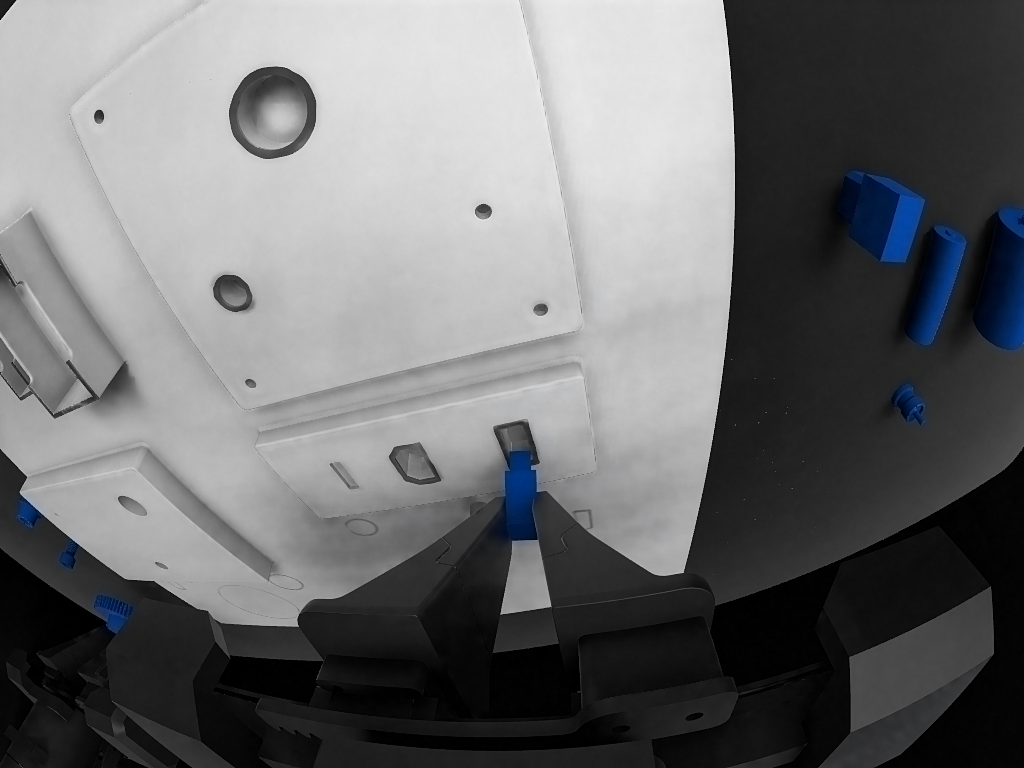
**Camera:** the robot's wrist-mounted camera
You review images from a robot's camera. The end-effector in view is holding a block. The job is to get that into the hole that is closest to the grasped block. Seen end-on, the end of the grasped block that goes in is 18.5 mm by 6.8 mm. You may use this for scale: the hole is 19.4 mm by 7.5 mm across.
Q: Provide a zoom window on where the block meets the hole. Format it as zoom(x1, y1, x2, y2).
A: zoom(460, 390, 630, 560)
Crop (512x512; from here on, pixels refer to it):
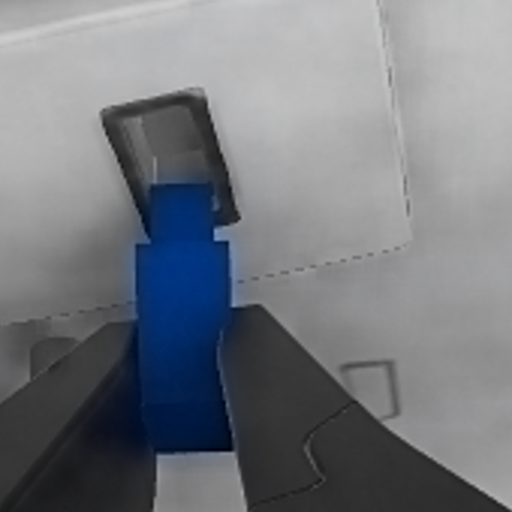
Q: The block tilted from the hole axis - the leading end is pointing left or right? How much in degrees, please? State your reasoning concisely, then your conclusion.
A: Leading end at (183, 237)
20 mm back along its center line: (186, 380)
If it were straight, that would be at (200, 385)
The difference has a component of 12.8 px left
At about 9.48 px/mm, that's 12.8 / 9.48 = 1.4 mm
Its back end leans asin(1.4 / 20) = 4° that way, so its leading end points right
Answer: right, 4°
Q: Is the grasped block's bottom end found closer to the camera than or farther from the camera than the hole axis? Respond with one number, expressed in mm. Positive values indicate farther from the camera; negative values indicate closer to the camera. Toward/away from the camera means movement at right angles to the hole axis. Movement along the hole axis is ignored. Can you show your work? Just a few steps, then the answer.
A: Leading end at (183, 237), hole at (174, 169)
Gap along the axis ≈ 2.4 mm
Pushed straight in, it lands at (181, 221)
Its miss has a component of 53.0 px farther from the camera
Scale that way ≈ 5.51 px/mm
Offset = 53.0 / 5.51 = 9.6 mm
Answer: 9.6
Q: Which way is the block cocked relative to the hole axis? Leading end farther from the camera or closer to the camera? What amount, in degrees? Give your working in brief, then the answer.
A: If it were straight, the block would be seen about 53° from end-on
It's seen about 49° from end-on
Its back end leans 53 - 49 = 4° closer to the camera, so its leading end points farther from the camera
Answer: farther, 4°
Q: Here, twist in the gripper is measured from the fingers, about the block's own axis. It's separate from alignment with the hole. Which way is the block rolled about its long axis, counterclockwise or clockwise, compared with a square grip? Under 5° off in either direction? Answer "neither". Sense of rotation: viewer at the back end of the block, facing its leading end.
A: clockwise
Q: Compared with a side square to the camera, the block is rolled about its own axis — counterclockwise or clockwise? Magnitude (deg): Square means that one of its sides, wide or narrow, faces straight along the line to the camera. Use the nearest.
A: counterclockwise, 1°
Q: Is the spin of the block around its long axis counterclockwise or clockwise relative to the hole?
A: clockwise
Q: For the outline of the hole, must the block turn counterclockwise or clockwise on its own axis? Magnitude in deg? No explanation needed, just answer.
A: counterclockwise, 10°
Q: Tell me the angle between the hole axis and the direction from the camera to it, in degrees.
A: 50°
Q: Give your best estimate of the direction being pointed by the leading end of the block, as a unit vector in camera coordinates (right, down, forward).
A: [0.00, -0.63, 0.78]
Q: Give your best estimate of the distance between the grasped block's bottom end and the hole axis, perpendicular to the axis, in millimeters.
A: 9.6 mm
